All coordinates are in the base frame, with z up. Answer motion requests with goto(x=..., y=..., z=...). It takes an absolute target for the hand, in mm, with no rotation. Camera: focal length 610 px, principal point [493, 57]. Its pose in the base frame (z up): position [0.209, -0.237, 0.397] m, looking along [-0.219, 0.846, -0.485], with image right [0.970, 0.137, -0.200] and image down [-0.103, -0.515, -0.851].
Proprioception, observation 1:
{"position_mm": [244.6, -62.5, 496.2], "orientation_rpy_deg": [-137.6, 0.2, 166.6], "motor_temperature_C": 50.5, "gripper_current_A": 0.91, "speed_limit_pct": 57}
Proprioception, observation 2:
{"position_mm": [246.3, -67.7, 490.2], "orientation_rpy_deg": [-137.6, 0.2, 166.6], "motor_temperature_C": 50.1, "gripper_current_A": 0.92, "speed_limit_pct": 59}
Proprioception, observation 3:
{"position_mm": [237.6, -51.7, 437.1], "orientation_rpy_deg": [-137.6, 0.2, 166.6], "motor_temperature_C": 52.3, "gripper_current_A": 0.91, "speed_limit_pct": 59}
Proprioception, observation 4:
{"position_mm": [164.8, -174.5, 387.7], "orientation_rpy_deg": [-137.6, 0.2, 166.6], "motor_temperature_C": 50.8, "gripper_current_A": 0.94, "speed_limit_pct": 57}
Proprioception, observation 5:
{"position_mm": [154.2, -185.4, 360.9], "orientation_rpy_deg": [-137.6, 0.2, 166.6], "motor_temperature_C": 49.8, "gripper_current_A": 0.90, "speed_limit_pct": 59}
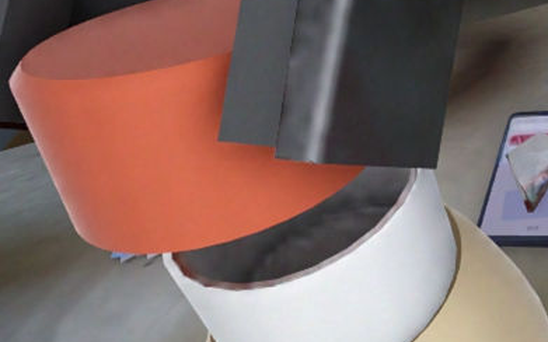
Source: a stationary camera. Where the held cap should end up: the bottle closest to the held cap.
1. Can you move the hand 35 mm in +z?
goto(x=154.2, y=-185.4, z=395.9)

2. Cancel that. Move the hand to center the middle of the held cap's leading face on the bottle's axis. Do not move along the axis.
goto(x=161.8, y=-186.9, z=360.9)

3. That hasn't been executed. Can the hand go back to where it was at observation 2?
goto(x=246.3, y=-67.7, z=490.2)
